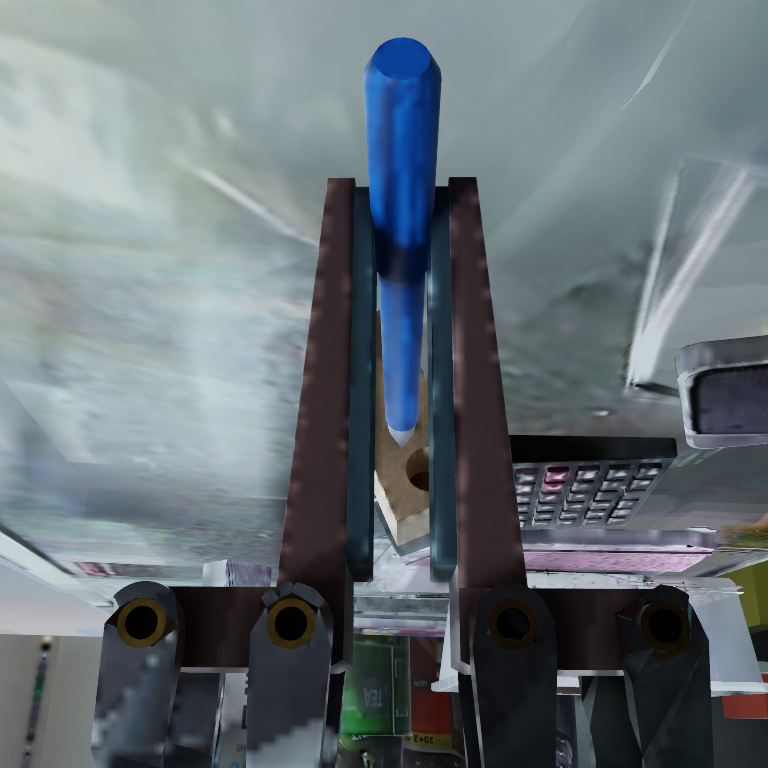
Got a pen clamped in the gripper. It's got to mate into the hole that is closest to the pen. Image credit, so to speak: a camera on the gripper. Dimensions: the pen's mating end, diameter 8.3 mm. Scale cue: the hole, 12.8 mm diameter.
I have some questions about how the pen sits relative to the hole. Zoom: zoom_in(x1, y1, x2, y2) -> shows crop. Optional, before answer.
zoom_in(330, 340, 510, 520)
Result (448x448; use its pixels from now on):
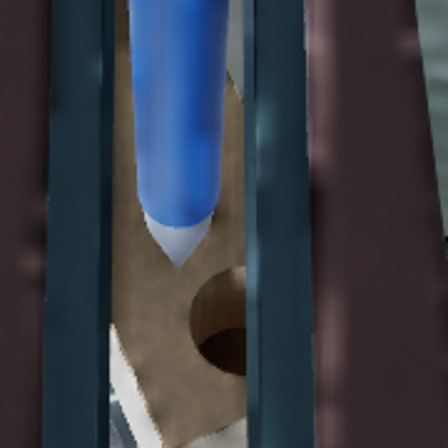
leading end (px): [178, 263]
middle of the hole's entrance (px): [245, 320]
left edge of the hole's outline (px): [188, 317]
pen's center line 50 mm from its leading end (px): [179, 72]
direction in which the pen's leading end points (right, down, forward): [0.02, 0.41, 0.91]
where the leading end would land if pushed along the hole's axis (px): [178, 279]
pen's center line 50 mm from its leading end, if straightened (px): [178, 89]
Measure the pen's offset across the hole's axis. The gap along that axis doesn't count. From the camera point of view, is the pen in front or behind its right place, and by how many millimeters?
Behind, 4 mm
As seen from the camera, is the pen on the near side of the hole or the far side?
far
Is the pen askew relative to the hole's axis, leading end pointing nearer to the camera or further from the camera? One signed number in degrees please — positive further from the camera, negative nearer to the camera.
-2
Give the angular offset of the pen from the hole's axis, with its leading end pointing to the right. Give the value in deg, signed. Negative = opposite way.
0
